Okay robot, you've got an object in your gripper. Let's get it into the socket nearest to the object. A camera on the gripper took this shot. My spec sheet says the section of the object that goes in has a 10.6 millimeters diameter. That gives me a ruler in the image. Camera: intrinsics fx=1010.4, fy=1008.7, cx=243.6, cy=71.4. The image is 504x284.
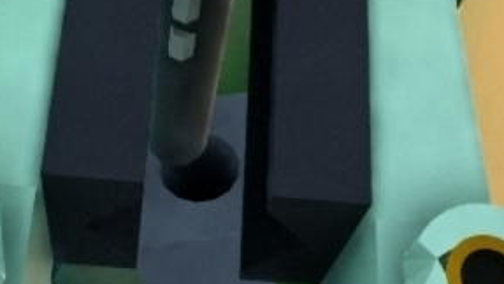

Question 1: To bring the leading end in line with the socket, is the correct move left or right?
Right
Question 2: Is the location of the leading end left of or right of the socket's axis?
Left
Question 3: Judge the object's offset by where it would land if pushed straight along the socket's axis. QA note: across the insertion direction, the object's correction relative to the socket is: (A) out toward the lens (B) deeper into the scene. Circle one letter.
B
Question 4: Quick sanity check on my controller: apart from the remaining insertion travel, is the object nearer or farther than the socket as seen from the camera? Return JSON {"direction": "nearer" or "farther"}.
{"direction": "nearer"}
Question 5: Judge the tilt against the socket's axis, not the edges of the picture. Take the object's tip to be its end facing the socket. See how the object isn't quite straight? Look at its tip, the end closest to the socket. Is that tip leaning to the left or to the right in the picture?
Left
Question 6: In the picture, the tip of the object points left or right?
left
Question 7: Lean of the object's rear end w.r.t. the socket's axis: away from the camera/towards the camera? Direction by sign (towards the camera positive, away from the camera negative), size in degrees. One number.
6
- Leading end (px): [176, 142]
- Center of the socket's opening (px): [199, 166]
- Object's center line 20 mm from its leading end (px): [184, 84]
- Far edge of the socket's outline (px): [197, 133]
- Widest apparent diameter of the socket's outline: 82 px
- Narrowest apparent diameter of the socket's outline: 68 px
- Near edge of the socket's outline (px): [201, 202]
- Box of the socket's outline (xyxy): [158, 133, 239, 202]
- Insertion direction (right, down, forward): [-0.02, 0.61, 0.79]
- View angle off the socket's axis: 32°
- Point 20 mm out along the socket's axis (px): [197, 105]
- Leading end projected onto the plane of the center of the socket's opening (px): [178, 184]
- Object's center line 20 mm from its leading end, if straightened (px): [171, 73]
